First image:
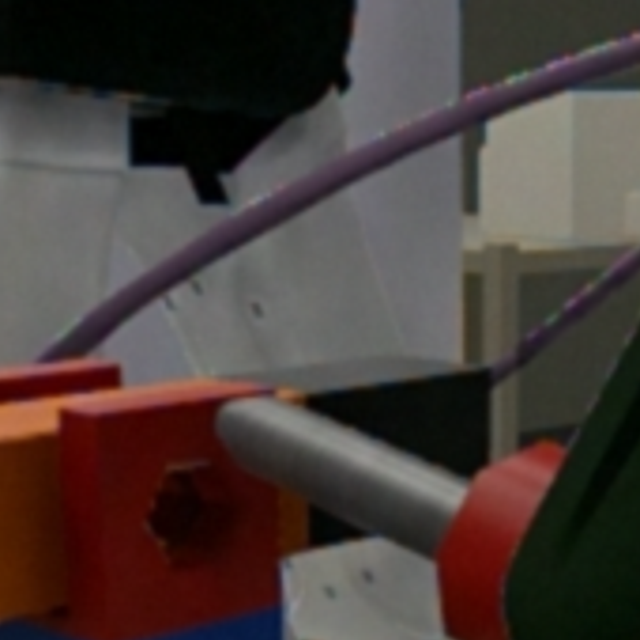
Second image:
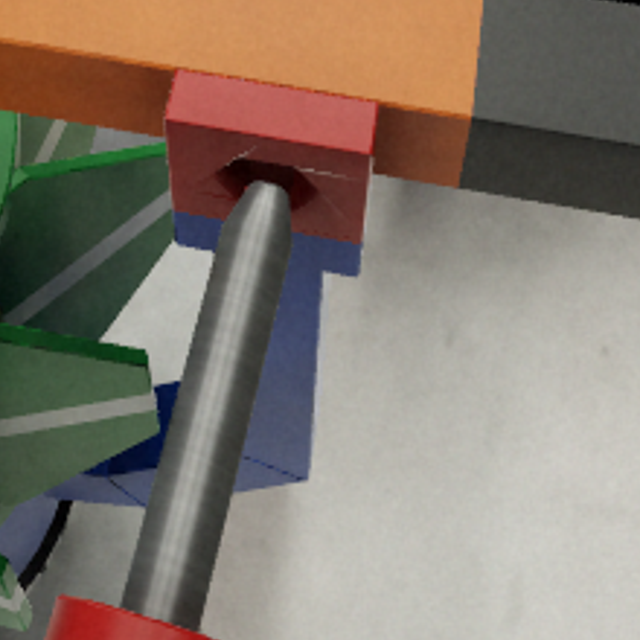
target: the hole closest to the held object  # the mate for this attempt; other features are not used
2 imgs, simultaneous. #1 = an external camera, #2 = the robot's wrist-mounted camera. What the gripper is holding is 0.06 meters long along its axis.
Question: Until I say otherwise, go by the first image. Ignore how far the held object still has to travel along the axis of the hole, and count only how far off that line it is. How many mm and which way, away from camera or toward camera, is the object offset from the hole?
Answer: 1 mm toward the camera.
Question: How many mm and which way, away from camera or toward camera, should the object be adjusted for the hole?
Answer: 1 mm away from the camera.
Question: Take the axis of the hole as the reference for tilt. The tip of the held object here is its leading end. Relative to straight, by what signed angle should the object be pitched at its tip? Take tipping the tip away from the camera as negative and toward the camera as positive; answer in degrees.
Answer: +2°
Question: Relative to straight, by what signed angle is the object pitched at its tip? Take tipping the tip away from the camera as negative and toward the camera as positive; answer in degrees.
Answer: -2°
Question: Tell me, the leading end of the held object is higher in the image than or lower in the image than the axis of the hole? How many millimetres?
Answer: higher, 8 mm
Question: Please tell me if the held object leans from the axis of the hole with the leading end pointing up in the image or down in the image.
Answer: up
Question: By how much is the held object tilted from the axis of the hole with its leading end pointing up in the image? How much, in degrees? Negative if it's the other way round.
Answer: 9
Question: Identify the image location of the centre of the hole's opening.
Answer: (194, 514)
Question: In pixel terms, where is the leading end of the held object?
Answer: (231, 420)
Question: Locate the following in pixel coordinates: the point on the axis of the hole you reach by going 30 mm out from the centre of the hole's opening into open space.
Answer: (474, 580)
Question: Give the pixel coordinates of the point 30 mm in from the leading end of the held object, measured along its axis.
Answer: (496, 542)
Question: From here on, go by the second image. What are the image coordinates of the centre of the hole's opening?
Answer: (265, 184)
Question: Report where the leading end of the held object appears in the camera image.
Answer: (269, 187)
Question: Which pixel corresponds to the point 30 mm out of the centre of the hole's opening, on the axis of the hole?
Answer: (195, 560)
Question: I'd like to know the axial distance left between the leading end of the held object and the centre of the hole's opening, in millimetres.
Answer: 4 mm
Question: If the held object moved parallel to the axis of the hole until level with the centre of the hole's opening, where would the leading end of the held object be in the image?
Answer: (277, 146)
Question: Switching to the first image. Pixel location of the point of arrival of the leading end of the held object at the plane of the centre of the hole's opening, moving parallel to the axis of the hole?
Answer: (201, 414)
